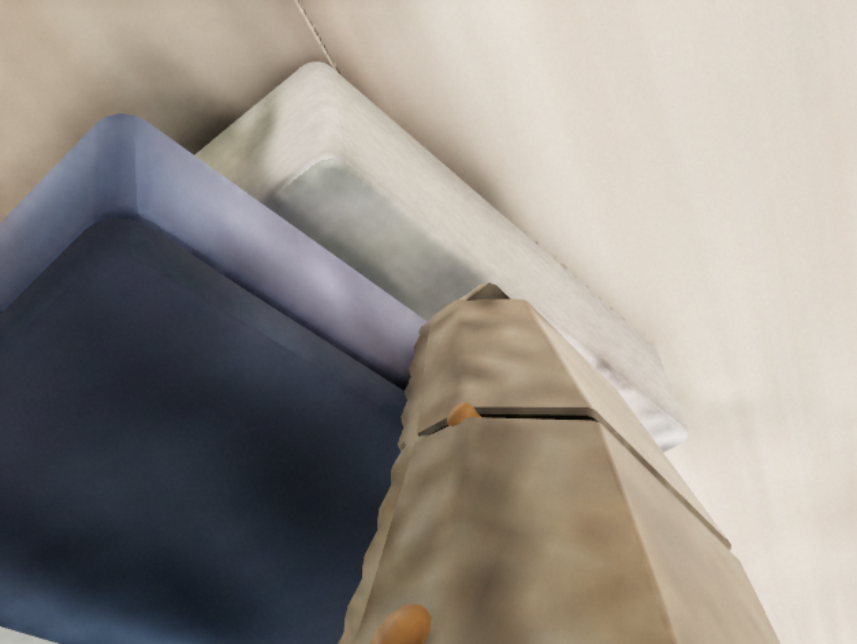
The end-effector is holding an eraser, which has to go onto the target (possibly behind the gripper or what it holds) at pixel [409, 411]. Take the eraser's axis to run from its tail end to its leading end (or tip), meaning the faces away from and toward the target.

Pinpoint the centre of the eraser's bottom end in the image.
[325, 444]

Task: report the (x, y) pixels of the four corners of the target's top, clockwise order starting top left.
[40, 374], [334, 145], [696, 440], [453, 566]

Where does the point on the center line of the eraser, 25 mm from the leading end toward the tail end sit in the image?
[351, 571]

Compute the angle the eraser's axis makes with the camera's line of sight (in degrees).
49°

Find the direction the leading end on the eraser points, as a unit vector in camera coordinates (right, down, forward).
[-0.23, -0.67, 0.71]

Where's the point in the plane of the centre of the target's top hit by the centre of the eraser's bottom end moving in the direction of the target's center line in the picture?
[320, 392]

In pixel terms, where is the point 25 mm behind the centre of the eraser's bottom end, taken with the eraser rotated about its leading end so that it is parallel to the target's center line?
[339, 583]

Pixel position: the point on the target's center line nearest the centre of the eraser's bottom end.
[418, 461]

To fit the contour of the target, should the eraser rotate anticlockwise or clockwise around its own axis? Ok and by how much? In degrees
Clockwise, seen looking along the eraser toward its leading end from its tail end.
clockwise, 1°

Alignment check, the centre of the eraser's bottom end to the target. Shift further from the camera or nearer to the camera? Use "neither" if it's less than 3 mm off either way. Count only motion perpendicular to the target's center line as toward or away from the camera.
further

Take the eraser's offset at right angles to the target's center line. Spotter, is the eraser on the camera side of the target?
Yes

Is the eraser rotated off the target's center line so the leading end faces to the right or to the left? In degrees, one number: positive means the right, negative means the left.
-4

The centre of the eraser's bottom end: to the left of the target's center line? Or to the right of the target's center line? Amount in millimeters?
left, 15 mm

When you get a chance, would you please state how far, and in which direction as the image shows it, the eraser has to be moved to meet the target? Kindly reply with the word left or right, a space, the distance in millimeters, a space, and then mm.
right 15 mm

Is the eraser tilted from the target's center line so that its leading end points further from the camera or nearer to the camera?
further
